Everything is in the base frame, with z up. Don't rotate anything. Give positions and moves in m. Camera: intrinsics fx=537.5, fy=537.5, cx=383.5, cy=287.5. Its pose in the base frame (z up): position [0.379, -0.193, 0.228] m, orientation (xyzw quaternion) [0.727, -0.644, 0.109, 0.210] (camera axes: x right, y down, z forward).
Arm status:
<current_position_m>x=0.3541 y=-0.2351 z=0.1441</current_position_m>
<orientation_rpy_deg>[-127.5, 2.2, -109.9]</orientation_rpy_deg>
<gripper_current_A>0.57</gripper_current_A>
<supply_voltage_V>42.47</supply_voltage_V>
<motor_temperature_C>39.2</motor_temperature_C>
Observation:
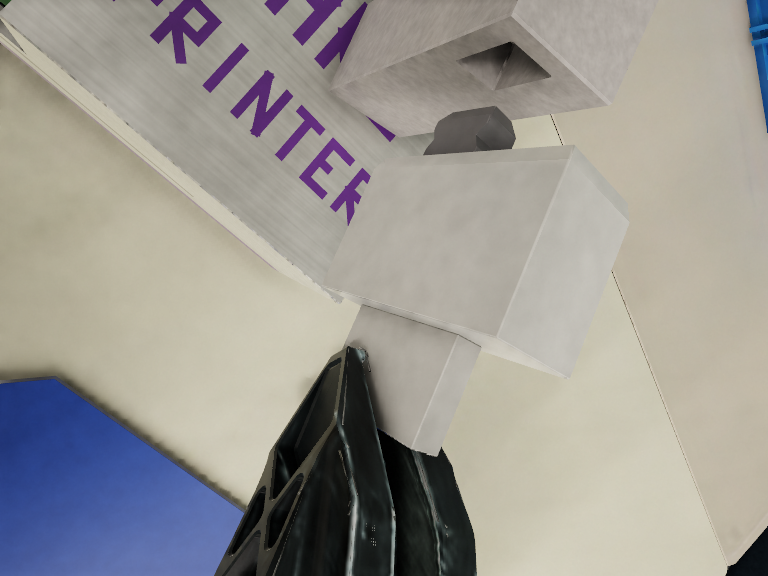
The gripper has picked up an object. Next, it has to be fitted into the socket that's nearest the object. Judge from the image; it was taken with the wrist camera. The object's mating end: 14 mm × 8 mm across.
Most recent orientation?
[-127.5, 2.2, -109.9]
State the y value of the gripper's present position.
-0.2351
